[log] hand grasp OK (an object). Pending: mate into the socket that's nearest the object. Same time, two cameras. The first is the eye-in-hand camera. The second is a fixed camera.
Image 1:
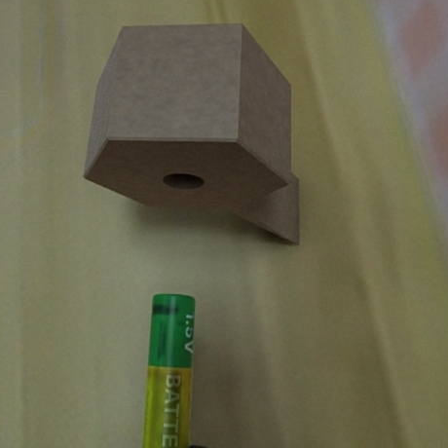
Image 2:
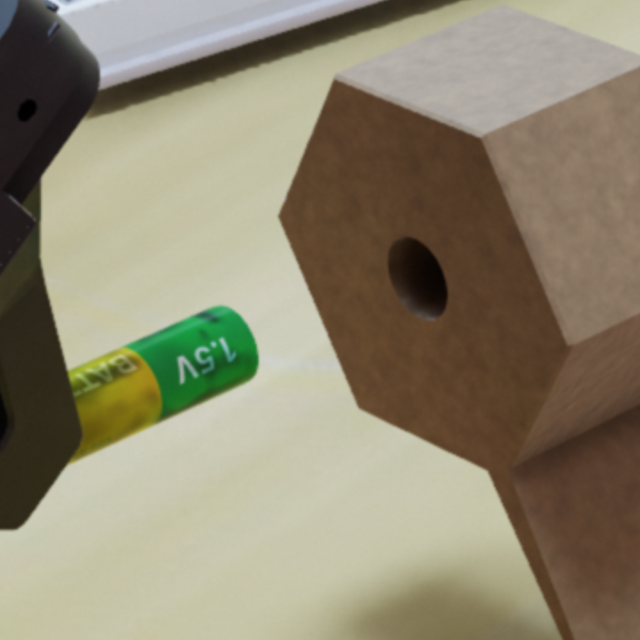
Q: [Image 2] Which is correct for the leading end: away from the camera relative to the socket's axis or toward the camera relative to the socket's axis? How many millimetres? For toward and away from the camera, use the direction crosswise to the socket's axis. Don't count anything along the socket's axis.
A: Toward, 2 mm
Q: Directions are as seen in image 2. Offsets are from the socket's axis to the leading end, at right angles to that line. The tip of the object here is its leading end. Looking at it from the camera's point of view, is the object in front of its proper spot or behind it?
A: front
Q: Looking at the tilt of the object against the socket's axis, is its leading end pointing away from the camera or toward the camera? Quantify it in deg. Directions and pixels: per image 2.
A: Away, 2 degrees
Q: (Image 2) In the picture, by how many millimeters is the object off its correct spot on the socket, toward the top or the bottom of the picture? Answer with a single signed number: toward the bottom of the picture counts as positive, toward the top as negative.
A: -2 mm
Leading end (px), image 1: (174, 295)
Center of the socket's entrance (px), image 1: (183, 181)
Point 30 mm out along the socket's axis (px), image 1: (174, 294)
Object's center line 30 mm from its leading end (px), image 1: (166, 433)
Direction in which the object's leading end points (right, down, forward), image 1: [0.05, -0.95, 0.30]
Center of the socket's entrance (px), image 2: (417, 278)
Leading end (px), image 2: (233, 343)
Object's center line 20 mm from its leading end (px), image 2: (109, 398)
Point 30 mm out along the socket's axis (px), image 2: (238, 360)
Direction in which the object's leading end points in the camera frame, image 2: [0.75, -0.34, 0.56]
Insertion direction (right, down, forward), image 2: [0.77, -0.35, 0.54]
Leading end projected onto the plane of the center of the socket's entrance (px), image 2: (417, 259)
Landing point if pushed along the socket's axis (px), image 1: (183, 177)
